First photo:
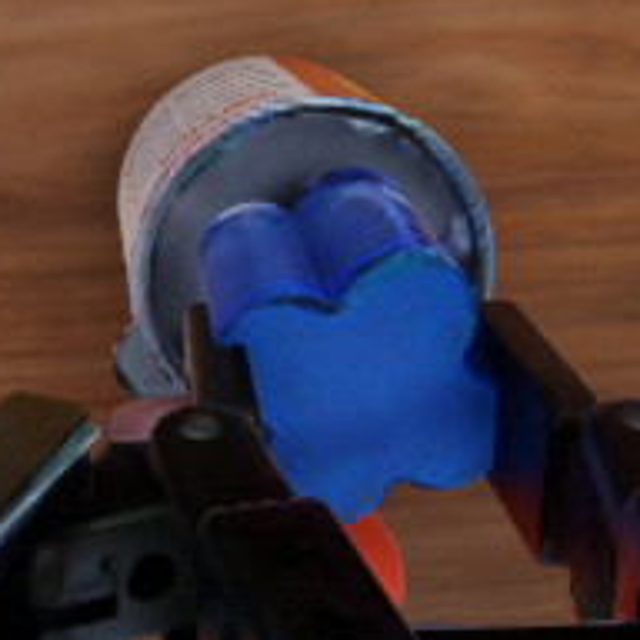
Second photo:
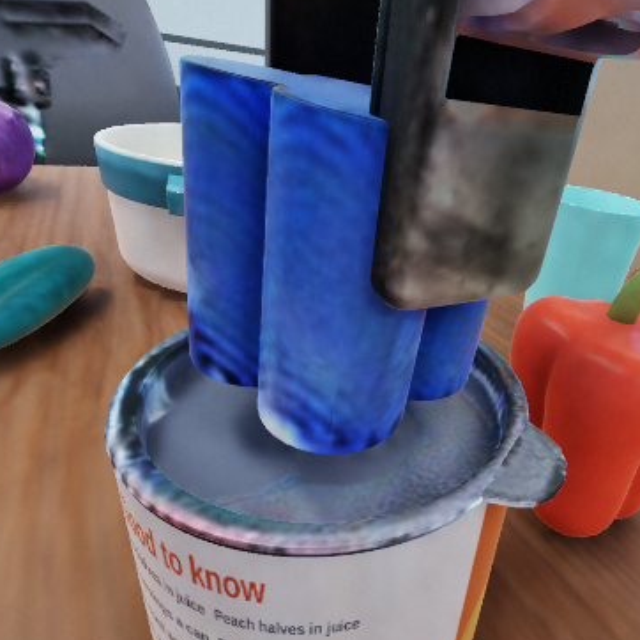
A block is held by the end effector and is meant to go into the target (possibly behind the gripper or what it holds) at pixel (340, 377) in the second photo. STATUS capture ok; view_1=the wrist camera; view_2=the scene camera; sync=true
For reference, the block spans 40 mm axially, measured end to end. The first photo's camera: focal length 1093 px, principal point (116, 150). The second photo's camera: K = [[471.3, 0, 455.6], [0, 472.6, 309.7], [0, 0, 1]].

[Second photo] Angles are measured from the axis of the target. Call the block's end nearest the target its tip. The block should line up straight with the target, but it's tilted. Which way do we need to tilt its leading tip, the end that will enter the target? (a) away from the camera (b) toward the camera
b

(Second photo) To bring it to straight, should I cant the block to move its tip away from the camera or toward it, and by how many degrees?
Tip toward the camera, 2.2°

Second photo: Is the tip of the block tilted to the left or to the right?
The tip is tilted to the left.

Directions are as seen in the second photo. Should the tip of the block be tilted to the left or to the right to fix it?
The tip should be tilted to the right.
